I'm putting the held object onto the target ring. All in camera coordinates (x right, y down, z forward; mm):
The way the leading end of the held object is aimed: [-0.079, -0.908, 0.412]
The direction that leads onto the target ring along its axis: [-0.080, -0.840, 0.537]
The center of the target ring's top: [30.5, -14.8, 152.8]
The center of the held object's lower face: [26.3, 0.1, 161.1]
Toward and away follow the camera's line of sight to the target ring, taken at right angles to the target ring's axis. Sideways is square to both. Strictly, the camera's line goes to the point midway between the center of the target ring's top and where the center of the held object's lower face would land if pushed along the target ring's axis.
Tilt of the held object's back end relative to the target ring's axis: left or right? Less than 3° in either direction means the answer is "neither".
neither

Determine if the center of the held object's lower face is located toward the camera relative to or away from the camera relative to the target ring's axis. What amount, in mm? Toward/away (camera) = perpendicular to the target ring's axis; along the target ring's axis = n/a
13 mm away

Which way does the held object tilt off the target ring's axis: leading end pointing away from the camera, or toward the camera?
toward

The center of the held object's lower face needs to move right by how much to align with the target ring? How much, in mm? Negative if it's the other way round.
9
